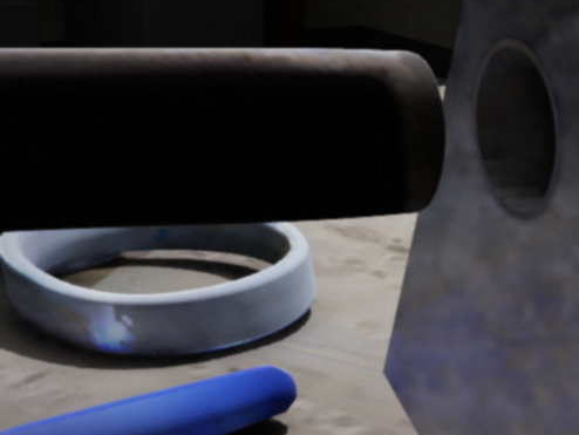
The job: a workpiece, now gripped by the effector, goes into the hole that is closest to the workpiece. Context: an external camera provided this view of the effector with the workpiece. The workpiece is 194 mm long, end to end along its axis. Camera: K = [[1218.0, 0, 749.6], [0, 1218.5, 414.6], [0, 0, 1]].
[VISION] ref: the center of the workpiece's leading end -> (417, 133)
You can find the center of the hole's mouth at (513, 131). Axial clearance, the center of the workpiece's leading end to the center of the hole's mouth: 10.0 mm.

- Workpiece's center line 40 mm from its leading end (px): (16, 139)
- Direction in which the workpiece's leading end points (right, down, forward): [0.79, -0.15, 0.60]
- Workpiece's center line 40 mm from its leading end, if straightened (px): (16, 134)
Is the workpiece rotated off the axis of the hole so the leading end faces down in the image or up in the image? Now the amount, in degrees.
Up, 1 deg
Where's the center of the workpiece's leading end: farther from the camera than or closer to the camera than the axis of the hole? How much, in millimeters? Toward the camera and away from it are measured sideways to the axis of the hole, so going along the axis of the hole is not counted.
Farther, 4.3 mm
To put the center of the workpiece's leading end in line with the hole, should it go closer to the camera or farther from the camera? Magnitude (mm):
Closer, 4.3 mm
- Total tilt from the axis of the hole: 1 deg
